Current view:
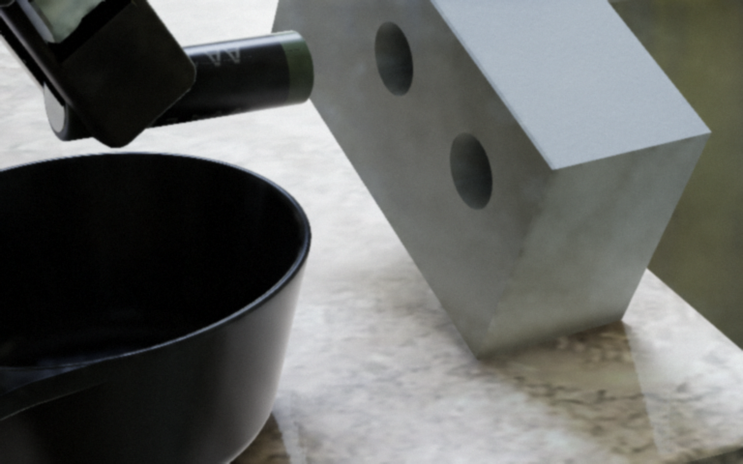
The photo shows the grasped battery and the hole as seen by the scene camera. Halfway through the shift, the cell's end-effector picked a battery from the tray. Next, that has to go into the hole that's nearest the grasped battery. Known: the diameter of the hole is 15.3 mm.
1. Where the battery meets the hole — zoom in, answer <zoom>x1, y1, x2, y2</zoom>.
<zoom>180, 0, 540, 360</zoom>
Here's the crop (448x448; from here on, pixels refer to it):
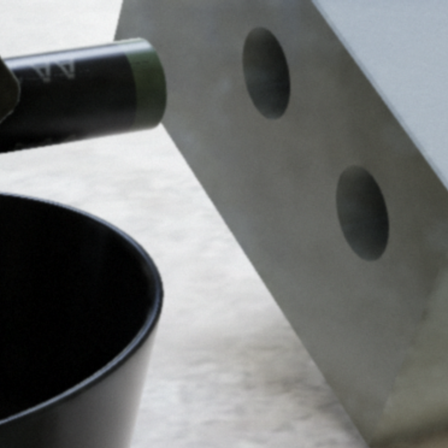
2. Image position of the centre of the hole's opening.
(266, 73)
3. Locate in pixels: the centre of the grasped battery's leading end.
(154, 82)
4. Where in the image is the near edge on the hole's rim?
(288, 69)
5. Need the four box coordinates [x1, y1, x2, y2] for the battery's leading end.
[133, 37, 175, 127]
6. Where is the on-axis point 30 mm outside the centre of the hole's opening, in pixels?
(101, 106)
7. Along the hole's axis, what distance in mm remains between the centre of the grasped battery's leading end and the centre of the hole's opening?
24.8 mm
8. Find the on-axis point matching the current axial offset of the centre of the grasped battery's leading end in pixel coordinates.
(130, 100)
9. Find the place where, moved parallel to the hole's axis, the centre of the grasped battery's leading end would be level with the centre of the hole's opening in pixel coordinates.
(292, 55)
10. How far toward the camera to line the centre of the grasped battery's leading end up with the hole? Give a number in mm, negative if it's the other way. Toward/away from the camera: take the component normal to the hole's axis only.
-9.6
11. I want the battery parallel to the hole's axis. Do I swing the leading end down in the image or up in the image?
up
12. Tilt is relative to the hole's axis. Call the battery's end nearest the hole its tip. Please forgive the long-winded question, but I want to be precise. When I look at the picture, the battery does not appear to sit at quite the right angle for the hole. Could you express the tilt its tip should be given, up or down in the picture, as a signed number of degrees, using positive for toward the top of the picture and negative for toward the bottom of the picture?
+2°
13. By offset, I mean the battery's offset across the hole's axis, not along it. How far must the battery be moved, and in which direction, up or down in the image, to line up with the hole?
2.0 mm down
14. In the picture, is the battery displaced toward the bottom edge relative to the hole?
No
